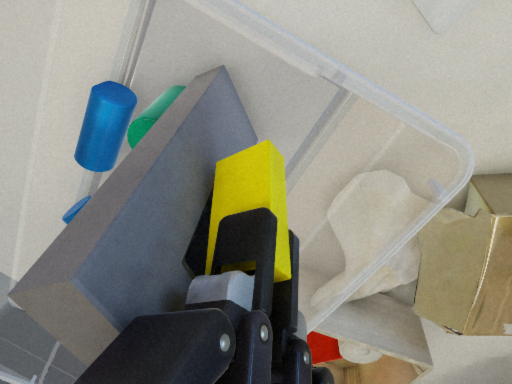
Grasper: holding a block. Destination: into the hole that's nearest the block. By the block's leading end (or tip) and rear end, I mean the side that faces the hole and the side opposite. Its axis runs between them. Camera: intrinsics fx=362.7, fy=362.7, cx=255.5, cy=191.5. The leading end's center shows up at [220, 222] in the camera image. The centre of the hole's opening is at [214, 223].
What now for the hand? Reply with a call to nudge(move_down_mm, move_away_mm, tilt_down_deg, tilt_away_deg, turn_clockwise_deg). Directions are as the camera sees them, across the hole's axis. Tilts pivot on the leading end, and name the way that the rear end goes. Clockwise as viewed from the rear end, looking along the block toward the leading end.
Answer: nudge(-0.1, 7.0, 4, 6, 19)

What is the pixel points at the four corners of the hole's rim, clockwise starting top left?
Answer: [220, 170], [236, 199], [207, 293], [184, 260]

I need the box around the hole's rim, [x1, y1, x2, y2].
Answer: [184, 170, 236, 293]

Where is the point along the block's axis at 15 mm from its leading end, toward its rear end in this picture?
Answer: [250, 212]

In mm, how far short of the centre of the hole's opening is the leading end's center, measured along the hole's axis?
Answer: 6 mm

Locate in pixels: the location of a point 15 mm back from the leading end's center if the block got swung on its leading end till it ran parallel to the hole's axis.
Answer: [252, 214]

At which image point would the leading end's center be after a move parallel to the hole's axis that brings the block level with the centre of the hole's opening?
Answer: [207, 225]
